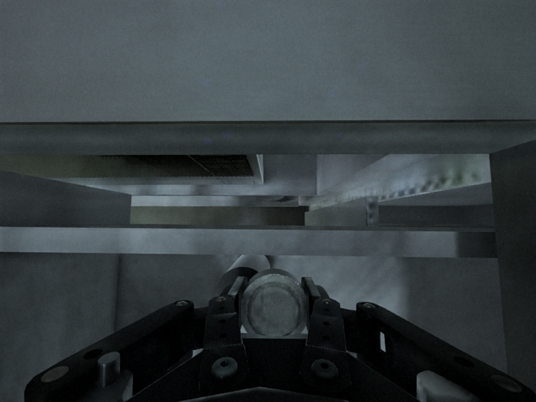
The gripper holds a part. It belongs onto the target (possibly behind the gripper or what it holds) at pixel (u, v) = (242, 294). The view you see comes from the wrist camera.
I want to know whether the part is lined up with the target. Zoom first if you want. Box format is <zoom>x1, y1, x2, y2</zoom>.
<zoom>170, 202, 370, 402</zoom>
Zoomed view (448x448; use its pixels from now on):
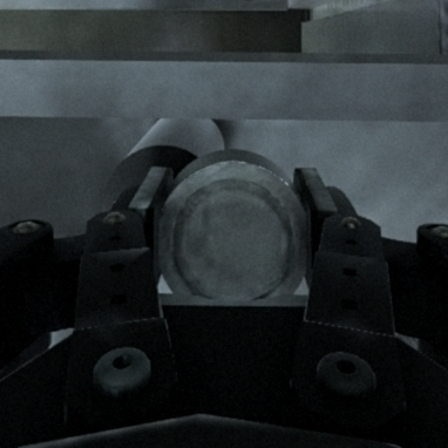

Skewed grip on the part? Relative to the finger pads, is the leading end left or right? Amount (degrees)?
left, 1°

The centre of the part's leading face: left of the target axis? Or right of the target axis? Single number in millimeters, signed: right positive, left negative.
22

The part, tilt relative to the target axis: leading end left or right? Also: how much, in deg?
left, 1°

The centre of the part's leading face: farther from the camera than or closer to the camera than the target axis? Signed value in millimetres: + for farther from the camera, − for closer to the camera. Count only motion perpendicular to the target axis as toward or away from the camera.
-9

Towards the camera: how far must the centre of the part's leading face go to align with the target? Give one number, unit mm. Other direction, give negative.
-9

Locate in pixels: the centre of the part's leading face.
(232, 221)

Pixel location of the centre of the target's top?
(162, 206)

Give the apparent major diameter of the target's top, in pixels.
125 px

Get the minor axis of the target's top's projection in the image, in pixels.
119 px

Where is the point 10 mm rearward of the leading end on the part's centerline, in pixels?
(233, 237)

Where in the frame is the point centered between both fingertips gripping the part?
(232, 195)

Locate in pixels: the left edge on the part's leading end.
(162, 206)

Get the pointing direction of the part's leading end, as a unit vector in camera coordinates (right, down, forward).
[0.01, 0.04, 1.00]

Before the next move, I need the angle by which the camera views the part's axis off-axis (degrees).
22°

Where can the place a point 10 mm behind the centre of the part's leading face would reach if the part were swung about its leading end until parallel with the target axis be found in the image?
(232, 235)

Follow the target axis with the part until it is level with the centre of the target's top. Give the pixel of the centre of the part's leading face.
(231, 193)
